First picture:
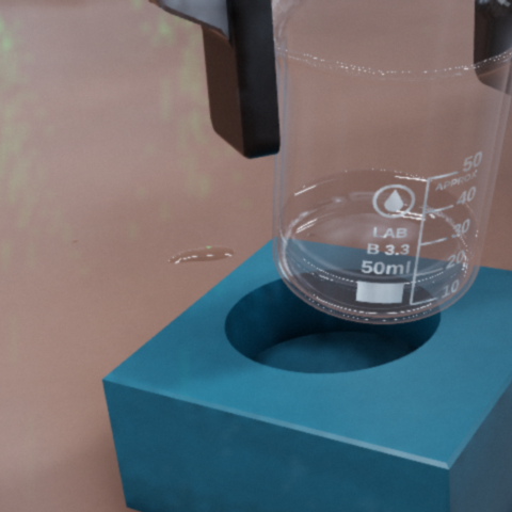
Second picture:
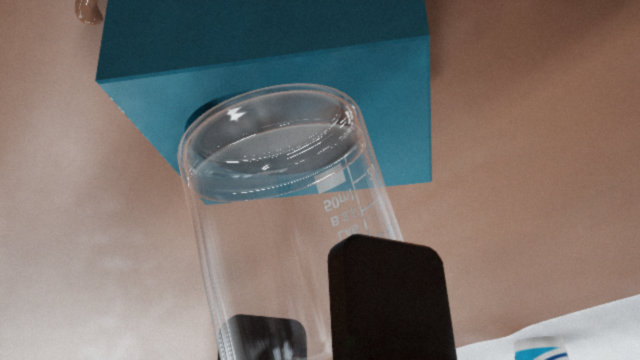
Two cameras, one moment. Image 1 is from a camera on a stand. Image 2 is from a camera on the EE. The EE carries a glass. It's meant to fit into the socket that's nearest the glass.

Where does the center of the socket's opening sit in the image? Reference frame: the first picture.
[330, 317]
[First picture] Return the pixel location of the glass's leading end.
[372, 265]
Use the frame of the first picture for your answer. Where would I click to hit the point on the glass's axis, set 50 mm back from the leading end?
[395, 58]
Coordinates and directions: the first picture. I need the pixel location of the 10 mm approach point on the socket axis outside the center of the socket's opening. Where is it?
[327, 274]
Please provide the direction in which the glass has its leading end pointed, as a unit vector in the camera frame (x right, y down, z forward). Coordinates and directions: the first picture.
[0.07, 0.74, 0.66]
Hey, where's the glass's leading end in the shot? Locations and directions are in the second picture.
[267, 124]
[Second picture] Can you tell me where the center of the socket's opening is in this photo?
[271, 137]
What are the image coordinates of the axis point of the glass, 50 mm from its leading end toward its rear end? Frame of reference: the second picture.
[324, 336]
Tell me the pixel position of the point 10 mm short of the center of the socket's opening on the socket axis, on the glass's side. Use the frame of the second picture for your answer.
[271, 172]
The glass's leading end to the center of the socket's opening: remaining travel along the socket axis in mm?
5.2 mm
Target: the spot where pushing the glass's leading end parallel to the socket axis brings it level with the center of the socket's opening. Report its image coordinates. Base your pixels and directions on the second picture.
[267, 105]
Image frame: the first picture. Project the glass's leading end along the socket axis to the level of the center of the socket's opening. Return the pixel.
[373, 287]
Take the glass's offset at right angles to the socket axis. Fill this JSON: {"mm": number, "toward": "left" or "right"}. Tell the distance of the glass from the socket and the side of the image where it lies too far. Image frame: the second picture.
{"mm": 1.2, "toward": "left"}
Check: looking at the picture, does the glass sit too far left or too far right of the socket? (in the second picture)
Too far left
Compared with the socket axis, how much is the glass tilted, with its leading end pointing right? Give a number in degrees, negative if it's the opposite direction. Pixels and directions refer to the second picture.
-14.0
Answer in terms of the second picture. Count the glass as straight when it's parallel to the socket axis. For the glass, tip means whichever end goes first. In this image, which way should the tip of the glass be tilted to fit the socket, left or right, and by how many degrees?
Right, 14.0 degrees
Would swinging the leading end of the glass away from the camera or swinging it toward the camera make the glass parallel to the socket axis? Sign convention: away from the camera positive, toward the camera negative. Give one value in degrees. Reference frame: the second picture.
+5.4
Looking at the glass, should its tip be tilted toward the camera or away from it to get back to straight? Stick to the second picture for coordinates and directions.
away
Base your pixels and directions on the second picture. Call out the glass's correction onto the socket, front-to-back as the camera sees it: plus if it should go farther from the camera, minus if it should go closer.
+15.5 mm
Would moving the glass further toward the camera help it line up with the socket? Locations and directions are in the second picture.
No
